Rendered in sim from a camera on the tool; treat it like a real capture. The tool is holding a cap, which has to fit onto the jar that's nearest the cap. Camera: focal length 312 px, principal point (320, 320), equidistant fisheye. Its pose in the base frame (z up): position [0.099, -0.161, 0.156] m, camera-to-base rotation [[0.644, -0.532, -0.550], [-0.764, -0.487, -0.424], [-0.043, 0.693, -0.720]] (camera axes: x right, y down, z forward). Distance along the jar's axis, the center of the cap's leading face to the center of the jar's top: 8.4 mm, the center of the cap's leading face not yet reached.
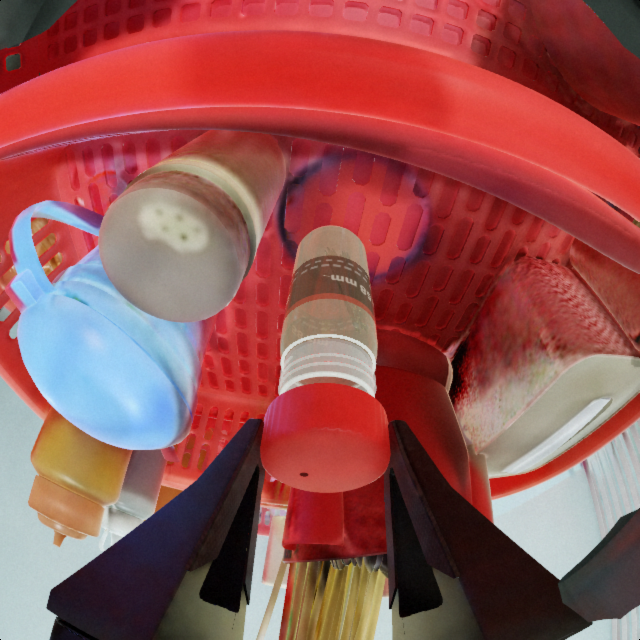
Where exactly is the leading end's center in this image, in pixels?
(326, 425)
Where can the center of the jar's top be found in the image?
(327, 402)
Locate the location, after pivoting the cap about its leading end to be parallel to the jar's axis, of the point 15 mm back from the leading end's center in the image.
(324, 465)
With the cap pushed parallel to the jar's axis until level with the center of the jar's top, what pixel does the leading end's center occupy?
(326, 405)
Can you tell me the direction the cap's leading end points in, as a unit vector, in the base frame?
[-0.15, -0.12, -0.98]
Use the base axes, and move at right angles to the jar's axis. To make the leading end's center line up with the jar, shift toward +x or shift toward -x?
+x
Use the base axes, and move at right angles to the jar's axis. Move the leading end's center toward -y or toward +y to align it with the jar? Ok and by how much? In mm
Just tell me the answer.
+y, 1.5 mm
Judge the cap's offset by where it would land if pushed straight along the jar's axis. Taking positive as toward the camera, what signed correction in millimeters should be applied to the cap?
+2.3 mm
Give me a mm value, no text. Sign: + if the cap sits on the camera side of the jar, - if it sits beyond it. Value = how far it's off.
-2.3
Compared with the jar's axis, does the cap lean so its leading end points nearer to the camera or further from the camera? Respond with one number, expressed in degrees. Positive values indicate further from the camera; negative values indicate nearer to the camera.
11.2
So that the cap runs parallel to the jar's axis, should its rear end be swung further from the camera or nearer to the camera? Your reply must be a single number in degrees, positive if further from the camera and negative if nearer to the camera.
11.2
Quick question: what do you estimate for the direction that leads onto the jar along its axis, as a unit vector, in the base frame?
[0.00, 0.00, -1.00]
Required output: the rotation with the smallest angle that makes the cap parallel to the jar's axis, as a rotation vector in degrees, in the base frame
[7, -9, 0]
